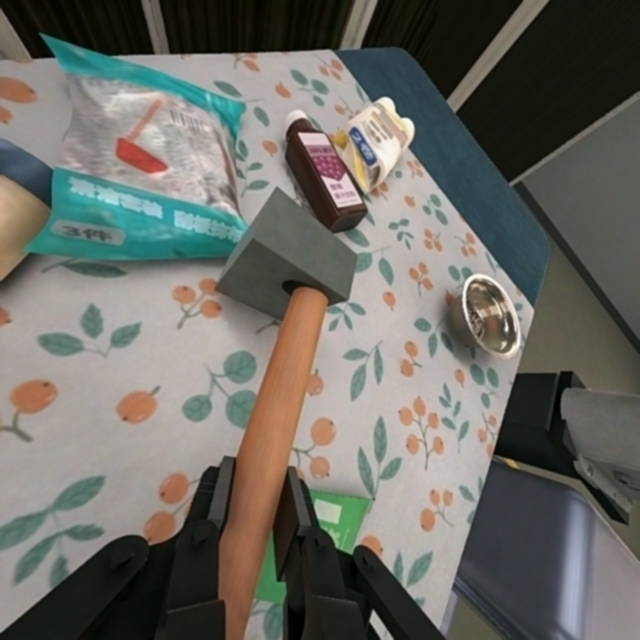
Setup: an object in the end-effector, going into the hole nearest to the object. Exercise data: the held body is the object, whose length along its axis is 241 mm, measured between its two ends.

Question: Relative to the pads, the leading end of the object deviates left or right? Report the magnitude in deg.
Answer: 0 degrees

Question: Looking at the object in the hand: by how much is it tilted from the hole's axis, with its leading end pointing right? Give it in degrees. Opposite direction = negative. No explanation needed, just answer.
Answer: +1

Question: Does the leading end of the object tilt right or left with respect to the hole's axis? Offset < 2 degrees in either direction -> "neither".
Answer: neither

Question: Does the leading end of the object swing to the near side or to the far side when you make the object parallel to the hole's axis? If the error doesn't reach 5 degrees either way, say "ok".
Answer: ok

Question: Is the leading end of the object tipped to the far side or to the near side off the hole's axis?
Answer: Far side

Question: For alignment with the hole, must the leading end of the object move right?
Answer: No

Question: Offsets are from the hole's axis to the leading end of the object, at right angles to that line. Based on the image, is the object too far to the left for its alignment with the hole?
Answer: No

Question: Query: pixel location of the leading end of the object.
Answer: [311, 296]

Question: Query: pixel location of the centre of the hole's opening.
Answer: [300, 291]

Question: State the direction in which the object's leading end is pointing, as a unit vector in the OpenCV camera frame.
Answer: [0.23, -0.89, 0.39]

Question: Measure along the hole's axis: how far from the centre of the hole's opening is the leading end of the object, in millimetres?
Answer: 2 mm

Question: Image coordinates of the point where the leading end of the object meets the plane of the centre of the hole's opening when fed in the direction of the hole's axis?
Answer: [311, 294]

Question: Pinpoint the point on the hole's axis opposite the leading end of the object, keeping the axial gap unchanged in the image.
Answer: [299, 293]
